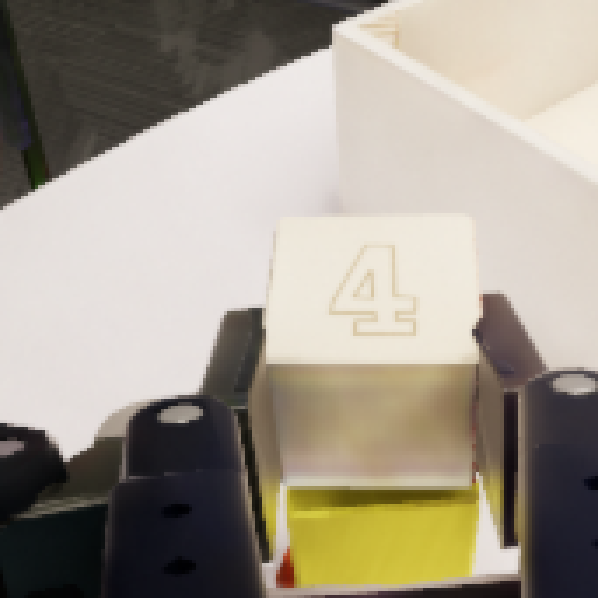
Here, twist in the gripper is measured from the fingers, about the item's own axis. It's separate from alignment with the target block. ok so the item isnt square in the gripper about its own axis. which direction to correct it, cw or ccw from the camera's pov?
ccw
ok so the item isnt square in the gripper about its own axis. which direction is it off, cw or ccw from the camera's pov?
cw
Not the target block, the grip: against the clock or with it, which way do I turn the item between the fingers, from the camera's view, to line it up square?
against
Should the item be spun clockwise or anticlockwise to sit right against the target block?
anticlockwise
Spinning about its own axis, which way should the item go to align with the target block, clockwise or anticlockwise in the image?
It should go anticlockwise.
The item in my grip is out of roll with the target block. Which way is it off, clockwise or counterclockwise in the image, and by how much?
Clockwise, by 6°.
